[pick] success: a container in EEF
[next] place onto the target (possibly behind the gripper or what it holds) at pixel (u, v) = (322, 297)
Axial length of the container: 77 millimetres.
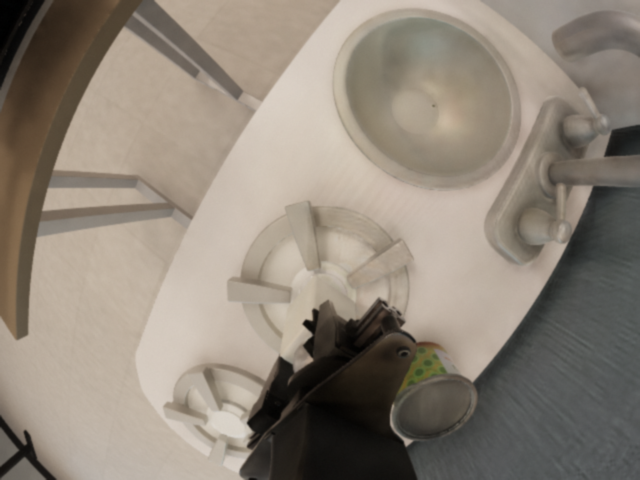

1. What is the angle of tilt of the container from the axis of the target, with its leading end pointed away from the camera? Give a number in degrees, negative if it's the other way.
-3
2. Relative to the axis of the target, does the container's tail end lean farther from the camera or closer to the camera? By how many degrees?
Farther, 3°
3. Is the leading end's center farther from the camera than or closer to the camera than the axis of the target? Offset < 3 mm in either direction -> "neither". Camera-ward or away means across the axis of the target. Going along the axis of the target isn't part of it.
neither
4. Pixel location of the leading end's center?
(320, 307)
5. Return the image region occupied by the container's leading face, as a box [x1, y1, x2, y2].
[285, 273, 356, 337]
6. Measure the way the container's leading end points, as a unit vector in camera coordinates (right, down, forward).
[0.02, -0.21, 0.98]
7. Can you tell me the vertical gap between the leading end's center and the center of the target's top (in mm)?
15 mm
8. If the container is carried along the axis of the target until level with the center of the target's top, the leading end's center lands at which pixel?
(321, 300)
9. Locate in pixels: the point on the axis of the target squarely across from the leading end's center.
(321, 304)
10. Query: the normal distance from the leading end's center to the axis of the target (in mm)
2 mm
